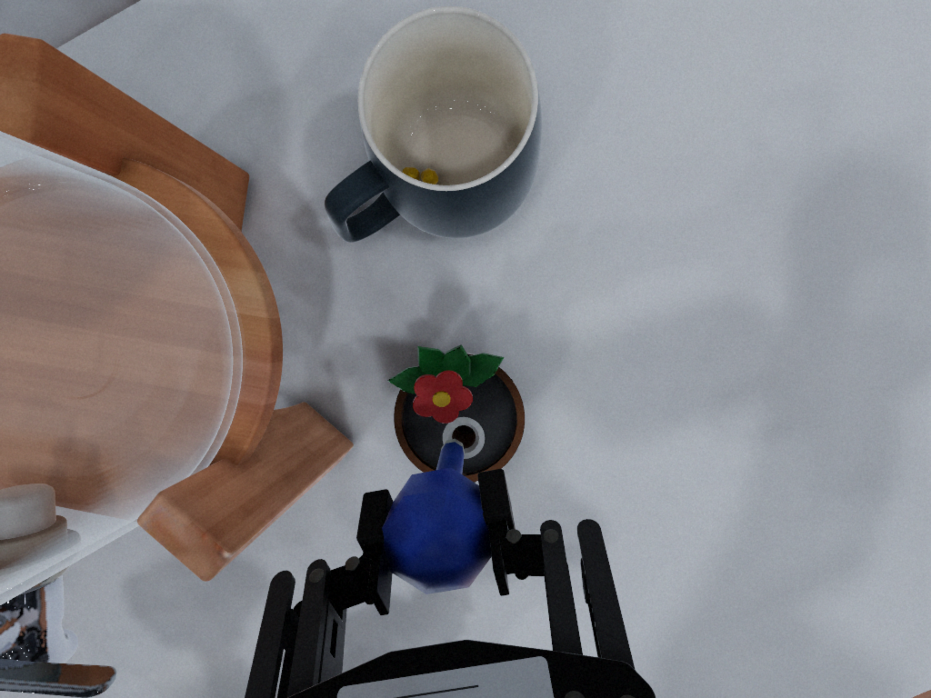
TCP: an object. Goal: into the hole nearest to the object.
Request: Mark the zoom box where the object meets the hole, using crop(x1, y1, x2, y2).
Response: crop(410, 380, 510, 480)
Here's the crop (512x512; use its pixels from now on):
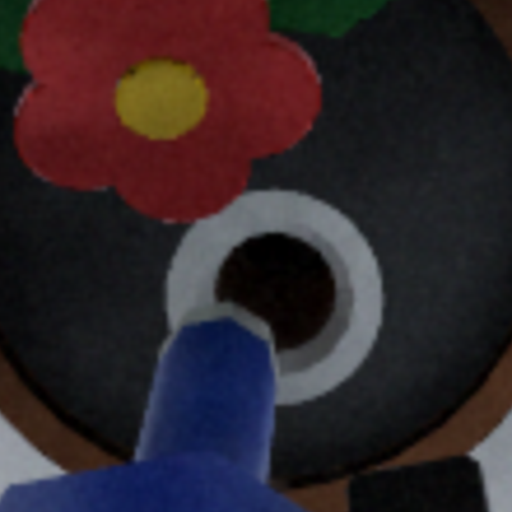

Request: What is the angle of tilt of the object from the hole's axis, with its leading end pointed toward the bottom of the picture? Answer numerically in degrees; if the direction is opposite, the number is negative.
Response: -5

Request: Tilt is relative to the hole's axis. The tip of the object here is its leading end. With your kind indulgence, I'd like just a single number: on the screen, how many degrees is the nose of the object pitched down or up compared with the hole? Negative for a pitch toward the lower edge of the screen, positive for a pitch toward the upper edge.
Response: +5°

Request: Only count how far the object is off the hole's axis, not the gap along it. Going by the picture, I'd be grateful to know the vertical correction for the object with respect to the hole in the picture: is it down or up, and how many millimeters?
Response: Down, 0.8 mm

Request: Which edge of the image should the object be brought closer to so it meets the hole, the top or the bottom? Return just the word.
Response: bottom
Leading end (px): (222, 347)
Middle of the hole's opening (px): (274, 297)
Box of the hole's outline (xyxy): [200, 223, 348, 371]
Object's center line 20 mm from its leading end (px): (207, 429)
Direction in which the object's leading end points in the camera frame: [0.04, -0.14, 0.99]
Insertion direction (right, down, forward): [0.04, -0.05, 1.00]
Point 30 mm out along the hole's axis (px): (258, 376)

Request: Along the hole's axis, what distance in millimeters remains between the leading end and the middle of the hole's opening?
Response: Hard to tell from nearly end-on: about 13 to 39 mm. A look from the side would help.
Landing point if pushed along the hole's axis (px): (237, 289)
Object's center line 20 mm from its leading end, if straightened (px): (206, 408)
